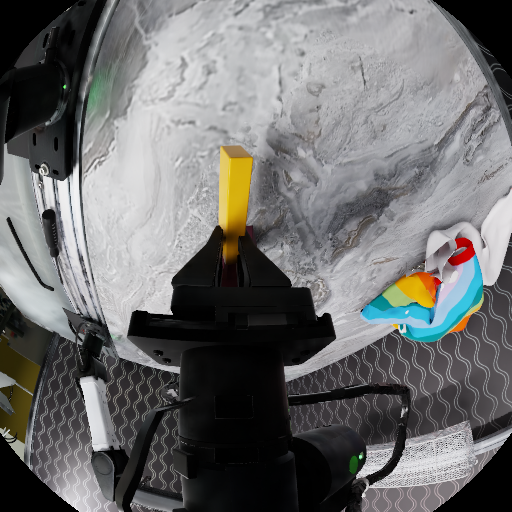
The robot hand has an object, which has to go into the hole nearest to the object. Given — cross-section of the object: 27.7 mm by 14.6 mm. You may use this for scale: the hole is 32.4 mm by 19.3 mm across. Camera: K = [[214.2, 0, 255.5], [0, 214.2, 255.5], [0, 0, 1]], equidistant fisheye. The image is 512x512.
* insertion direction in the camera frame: [0.16, 0.70, 0.70]
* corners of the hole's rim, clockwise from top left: [225, 254], [244, 251], [243, 278], [222, 280]
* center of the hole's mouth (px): [233, 265]
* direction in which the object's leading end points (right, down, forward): [-0.11, 0.71, 0.70]
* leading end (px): [230, 253]
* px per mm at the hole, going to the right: 1.1

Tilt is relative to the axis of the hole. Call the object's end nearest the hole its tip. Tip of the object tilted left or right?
Left

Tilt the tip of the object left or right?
Right
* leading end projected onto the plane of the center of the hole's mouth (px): [234, 264]

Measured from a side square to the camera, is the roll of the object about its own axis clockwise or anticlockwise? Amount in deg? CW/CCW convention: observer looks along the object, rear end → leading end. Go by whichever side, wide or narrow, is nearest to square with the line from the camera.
16° anticlockwise

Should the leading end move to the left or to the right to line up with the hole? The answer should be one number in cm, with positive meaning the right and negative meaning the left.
-0.05

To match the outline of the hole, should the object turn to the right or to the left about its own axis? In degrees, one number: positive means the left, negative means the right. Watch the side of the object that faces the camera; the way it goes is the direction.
18

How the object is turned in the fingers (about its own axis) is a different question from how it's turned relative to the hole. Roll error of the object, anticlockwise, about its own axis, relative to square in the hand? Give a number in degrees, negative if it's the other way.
15
